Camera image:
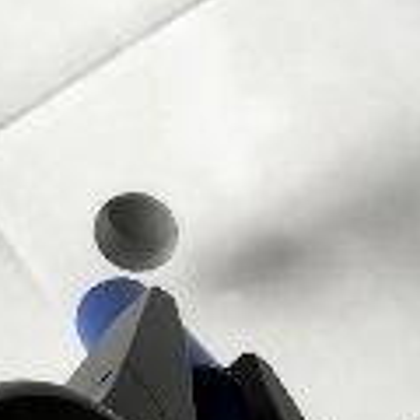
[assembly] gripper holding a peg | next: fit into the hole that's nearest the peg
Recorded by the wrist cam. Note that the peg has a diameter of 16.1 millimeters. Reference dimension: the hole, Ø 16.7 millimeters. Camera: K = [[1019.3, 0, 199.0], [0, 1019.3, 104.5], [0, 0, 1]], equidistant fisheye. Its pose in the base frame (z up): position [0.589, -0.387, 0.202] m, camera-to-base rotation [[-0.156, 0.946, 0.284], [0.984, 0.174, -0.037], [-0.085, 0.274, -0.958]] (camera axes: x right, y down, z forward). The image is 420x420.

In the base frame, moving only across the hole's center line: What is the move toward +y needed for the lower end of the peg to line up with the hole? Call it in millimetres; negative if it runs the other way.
0
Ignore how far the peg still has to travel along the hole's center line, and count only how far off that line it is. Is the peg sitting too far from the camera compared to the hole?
Yes
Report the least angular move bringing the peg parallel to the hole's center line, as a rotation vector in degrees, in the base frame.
[20, 14, 0]
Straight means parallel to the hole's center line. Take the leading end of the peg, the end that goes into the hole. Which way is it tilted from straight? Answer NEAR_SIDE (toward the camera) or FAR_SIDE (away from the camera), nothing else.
FAR_SIDE
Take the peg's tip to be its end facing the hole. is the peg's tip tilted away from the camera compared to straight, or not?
yes
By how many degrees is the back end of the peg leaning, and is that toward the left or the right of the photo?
17°, toward the right.
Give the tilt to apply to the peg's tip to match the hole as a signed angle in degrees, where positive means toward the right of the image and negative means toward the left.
+17°
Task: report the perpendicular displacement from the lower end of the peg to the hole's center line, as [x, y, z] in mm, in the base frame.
[-9.4, -0.4, 0.0]
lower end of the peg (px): (117, 318)
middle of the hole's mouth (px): (136, 233)
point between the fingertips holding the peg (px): (179, 340)
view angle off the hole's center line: 25 degrees
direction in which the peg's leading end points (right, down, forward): [-0.29, -0.09, 0.95]
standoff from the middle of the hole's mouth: 18 mm
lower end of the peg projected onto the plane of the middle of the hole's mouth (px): (132, 276)
